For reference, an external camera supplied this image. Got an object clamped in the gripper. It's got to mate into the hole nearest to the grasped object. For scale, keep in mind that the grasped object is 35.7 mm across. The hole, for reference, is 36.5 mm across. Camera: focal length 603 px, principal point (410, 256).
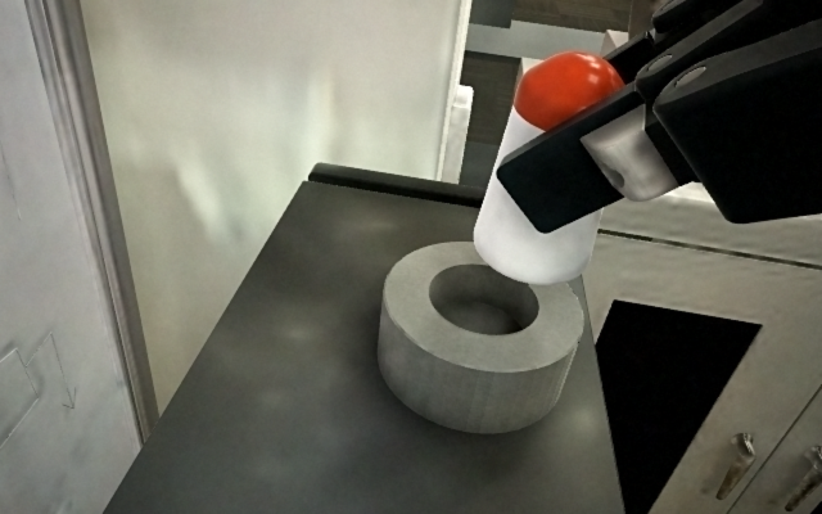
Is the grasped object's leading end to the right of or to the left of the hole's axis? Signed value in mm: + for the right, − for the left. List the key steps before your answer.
Lower end at (530, 247), hole at (483, 297)
Gap along the axis ≈ 22.0 mm
Pushed straight in, it lands at (515, 303)
Its miss has a component of 32.4 px to the right
Scale that way ≈ 3.09 px/mm
Offset = 32.4 / 3.09 = 10.5 mm
So: 10.5
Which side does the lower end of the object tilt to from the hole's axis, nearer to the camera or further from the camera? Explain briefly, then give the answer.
Lower end at (530, 247)
50 mm back along its center line: (573, 96)
If it were straight, that would be at (572, 89)
The difference has a component of 5.7 px nearer to the camera
At about 1.25 px/mm, that's 5.7 / 1.25 = 4.6 mm
Its upper end leans asin(4.6 / 50) = 5° that way, so its lower end points further from the camera
So: further
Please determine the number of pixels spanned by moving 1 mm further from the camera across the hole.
1.9
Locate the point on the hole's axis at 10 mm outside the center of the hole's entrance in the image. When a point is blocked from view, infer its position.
(489, 272)
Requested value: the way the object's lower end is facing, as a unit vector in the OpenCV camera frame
[-0.09, 0.76, 0.65]
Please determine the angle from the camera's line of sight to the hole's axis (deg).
52°
